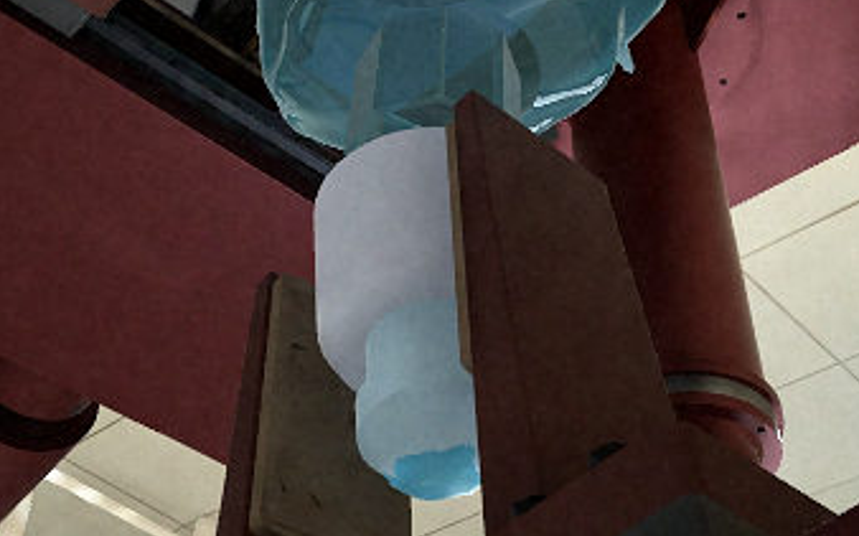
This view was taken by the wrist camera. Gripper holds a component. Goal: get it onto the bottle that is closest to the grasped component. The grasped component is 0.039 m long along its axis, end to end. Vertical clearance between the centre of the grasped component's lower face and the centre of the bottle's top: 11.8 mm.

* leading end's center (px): [427, 213]
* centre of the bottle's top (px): [433, 161]
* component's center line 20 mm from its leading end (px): [440, 327]
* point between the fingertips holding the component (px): [425, 240]
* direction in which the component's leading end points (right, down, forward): [-0.07, -0.63, 0.78]
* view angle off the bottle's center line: 44°
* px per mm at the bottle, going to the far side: 5.0
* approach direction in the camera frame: [0.06, -0.65, 0.76]
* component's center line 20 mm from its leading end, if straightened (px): [421, 330]
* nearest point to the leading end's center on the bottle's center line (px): [430, 221]
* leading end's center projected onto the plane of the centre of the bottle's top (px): [431, 153]

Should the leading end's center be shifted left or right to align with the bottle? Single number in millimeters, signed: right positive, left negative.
0.4

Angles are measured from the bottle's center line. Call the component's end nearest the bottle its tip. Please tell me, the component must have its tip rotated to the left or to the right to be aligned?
To the right.

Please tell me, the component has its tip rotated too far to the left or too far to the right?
Too far to the left.

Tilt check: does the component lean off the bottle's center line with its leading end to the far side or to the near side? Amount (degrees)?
2° to the far side

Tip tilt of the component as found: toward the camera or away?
As found, the tip is tilted 2° away from the camera.

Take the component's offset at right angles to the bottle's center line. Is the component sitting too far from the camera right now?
No
